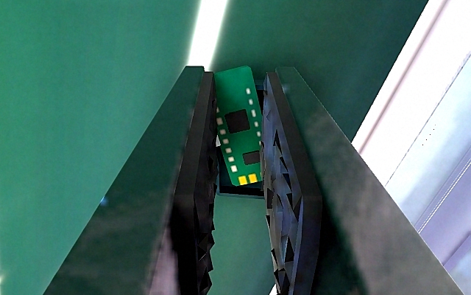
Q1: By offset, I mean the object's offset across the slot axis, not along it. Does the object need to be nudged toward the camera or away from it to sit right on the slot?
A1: Away from it
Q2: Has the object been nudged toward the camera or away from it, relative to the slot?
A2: Toward it
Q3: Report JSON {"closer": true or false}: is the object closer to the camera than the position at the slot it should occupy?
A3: {"closer": true}
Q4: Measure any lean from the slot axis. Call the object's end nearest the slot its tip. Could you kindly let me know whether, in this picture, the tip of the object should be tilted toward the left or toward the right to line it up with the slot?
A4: The tip should be tilted toward the right.
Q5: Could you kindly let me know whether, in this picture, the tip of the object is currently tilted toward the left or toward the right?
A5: The tip is tilted toward the left.
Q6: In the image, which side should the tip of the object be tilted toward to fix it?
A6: Right
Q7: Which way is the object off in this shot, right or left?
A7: It's off to the left.
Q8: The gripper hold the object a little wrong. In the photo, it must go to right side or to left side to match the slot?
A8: Right side
